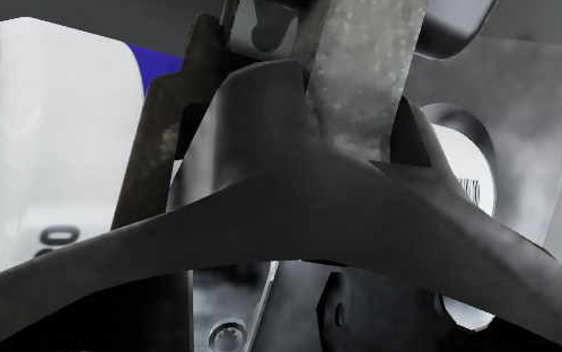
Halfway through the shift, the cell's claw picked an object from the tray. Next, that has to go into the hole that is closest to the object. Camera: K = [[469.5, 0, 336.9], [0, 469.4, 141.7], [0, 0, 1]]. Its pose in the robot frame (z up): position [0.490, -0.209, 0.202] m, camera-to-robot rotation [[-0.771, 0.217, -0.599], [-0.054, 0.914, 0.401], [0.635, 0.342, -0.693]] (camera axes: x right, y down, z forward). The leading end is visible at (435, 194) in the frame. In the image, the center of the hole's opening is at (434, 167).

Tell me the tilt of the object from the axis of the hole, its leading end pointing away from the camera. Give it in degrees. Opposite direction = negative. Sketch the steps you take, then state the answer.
If it were straight, the object would be seen about 33° from end-on
It's seen about 34° from end-on
Its tail end leans 34 - 33 = 1° away from the camera, so its leading end points toward the camera
Final answer: -1
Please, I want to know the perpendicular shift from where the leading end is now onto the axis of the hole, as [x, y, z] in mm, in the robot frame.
[-3.1, -8.3, -12.1]
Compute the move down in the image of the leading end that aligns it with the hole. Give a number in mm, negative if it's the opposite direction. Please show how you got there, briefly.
Leading end at (435, 194), hole at (434, 167)
Gap along the axis ≈ 10.0 mm
Pushed straight in, it lands at (447, 195)
Its miss has a component of 26.5 px down in the image
Scale that way ≈ 2.15 px/mm
Offset = 26.5 / 2.15 = 12.3 mm
Final answer: -12.3
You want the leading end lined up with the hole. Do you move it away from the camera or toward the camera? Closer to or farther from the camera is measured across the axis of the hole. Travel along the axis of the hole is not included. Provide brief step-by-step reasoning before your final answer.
Leading end at (435, 194), hole at (434, 167)
Gap along the axis ≈ 10.0 mm
Pushed straight in, it lands at (447, 195)
Its miss has a component of 15.9 px toward the camera
Scale that way ≈ 1.85 px/mm
Offset = 15.9 / 1.85 = 8.6 mm
Final answer: away
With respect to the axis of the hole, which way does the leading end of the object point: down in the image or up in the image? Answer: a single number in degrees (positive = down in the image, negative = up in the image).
1
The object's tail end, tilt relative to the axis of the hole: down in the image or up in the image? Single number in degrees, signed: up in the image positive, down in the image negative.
1
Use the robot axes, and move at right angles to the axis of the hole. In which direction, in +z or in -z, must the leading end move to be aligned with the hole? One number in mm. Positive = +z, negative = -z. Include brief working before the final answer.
Move down in the image ≈ -12.3 mm, along [0.33, 0.89, 0.32]
Move away from the camera ≈ 8.6 mm, along [0.11, 0.30, -0.95]
z: -12.3 × 0.32 + 8.6 × -0.95 = -12.1 mm
Final answer: -12.1
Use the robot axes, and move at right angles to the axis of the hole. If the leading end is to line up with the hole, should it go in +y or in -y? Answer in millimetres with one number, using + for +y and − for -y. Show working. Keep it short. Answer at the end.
Move down in the image ≈ -12.3 mm, along [0.33, 0.89, 0.32]
Move away from the camera ≈ 8.6 mm, along [0.11, 0.30, -0.95]
y: -12.3 × 0.89 + 8.6 × 0.3 = -8.4 mm
Final answer: -8.4
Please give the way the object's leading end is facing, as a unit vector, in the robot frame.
[-0.94, 0.35, 0.02]
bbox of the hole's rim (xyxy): [383, 103, 496, 233]
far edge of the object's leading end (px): (386, 188)
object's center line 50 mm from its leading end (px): (358, 188)
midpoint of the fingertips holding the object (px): (201, 153)
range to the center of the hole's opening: 22.7 cm
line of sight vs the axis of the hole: 34°
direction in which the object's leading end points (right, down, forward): [0.72, 0.13, 0.68]
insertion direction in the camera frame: [0.71, 0.11, 0.70]
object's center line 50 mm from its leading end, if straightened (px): (360, 190)
